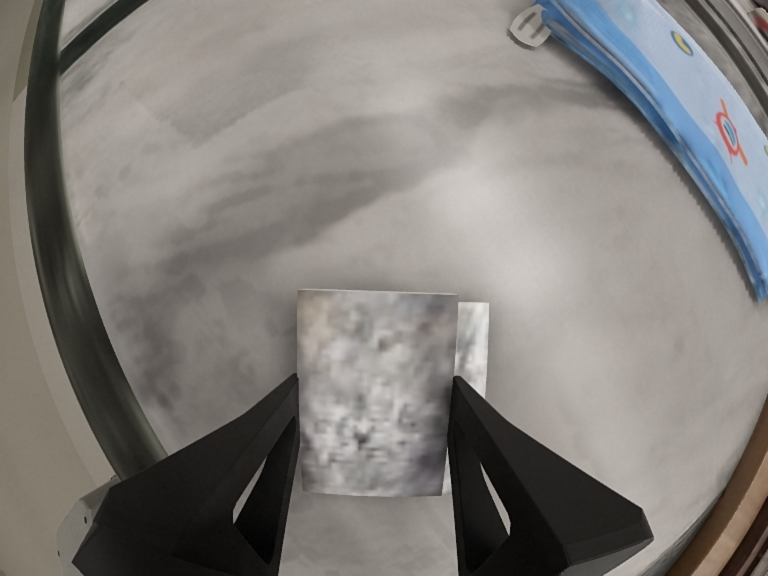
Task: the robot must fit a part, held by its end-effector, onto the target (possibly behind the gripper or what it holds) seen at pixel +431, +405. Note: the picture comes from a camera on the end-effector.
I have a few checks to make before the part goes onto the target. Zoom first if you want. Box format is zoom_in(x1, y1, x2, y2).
zoom_in(140, 146, 570, 576)
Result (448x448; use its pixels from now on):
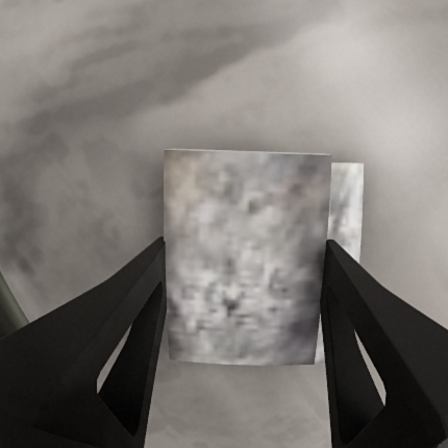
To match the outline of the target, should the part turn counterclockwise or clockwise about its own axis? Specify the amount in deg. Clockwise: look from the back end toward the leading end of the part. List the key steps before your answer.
Across its leading end, its midline runs from (172, 253) to (317, 258)
Matched to the target, that would run from (172, 254) to (317, 258)
So it's rolled about 0°
=> 0 degrees
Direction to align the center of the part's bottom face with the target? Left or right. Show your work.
Leading end at (244, 257), target at (303, 270)
Gap along the axis ≈ 7.8 mm
Pushed straight on, it lands at (245, 252)
Its miss has a component of 53.1 px left
Scale that way ≈ 2.74 px/mm
Offset = 53.1 / 2.74 = 19.4 mm
=> right
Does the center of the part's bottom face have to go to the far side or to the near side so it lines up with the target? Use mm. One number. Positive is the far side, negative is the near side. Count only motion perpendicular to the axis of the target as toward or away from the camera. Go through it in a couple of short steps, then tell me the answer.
Leading end at (244, 257), target at (303, 270)
Gap along the axis ≈ 7.8 mm
Pushed straight on, it lands at (245, 252)
Its miss has a component of 29.9 px to the near side
Scale that way ≈ 2.6 px/mm
Offset = 29.9 / 2.6 = 11.5 mm
=> 11.5
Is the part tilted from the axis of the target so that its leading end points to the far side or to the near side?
near side
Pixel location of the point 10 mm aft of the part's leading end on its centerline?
(244, 268)
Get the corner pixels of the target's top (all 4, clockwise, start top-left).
(247, 159), (364, 162), (350, 361), (242, 363)
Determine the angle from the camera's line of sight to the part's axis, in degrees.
19 degrees
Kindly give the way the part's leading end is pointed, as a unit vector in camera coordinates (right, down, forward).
[-0.01, -0.03, 1.00]
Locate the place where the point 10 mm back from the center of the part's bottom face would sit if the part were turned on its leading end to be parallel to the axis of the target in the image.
(244, 265)
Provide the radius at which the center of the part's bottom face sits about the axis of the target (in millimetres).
22.5 mm
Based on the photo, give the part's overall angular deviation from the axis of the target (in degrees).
5 degrees
